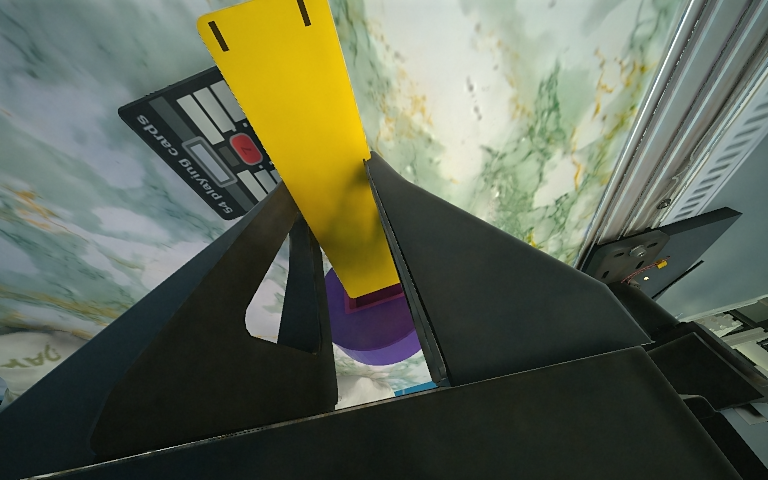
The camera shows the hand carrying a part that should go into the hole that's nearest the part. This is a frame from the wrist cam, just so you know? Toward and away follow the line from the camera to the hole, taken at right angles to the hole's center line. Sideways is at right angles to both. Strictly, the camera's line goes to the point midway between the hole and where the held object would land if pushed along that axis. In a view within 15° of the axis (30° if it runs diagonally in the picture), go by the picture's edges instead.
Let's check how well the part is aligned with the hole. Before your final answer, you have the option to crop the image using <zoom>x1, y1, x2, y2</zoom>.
<zoom>150, 60, 480, 390</zoom>
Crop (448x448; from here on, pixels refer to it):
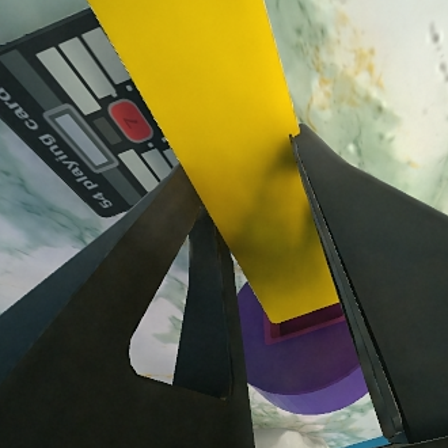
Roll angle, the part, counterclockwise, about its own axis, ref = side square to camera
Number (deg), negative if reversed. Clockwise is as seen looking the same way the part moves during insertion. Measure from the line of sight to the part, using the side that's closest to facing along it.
-5.2
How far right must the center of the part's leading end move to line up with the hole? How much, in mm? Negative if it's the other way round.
-2.6
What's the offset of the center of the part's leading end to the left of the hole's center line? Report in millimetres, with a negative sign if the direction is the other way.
-2.6
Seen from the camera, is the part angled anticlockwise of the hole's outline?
Yes
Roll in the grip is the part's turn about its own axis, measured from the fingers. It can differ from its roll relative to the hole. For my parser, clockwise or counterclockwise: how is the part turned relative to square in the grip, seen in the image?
counterclockwise
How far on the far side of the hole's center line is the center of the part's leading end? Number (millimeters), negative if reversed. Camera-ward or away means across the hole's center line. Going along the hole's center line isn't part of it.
-6.4
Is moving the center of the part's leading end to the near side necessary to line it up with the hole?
no
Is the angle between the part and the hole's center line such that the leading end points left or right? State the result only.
left
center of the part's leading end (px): (304, 292)
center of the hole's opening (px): (303, 303)
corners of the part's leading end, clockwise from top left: (266, 284), (331, 262), (346, 301), (272, 326)
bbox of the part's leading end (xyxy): [266, 262, 346, 326]
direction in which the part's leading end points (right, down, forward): [0.23, 0.73, 0.64]
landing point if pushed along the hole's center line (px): (314, 310)
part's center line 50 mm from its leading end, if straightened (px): (247, 190)
